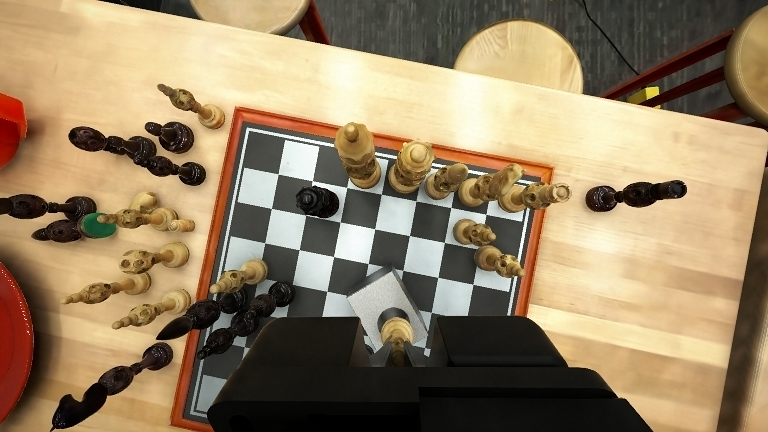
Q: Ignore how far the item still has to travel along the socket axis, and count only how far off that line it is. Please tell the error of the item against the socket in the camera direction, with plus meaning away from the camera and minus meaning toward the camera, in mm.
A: +4.1 mm
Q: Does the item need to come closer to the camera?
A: Yes.
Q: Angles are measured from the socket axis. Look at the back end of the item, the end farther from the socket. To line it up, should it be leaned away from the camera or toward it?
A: Away
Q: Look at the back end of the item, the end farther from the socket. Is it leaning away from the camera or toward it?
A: Toward it
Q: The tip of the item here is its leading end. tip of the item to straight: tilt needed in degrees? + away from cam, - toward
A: -13°
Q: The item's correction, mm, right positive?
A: -2.2 mm
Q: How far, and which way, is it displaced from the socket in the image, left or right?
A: 2.2 mm right
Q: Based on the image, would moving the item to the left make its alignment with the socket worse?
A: No
